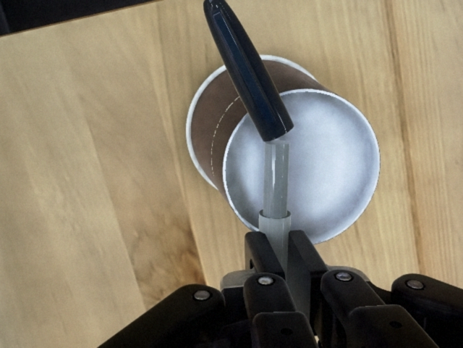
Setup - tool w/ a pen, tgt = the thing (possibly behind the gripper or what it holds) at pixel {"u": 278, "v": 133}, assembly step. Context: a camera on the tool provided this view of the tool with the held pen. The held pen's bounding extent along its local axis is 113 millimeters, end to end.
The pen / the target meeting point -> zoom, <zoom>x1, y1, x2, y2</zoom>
<zoom>230, 110, 350, 230</zoom>
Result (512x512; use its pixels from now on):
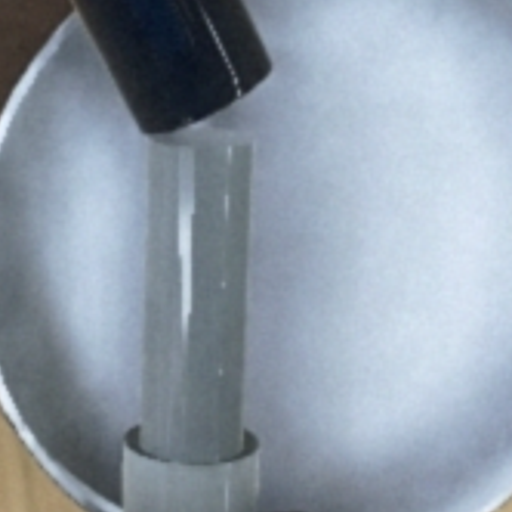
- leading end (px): (200, 137)
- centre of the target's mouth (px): (206, 99)
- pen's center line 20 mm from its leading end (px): (193, 367)
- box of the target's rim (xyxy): [150, 68, 263, 130]
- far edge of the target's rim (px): (200, 88)
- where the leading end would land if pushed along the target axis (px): (186, 109)
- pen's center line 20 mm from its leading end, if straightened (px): (303, 339)
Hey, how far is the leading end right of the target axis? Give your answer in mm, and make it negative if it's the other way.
-1.8
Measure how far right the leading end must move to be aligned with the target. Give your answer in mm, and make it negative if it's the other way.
1.8
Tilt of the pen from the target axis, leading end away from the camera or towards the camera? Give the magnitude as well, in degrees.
away, 2°
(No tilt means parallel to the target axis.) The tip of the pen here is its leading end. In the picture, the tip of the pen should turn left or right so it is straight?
left
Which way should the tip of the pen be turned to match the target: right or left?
Left
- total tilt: 28°
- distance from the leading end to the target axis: 1.8 mm
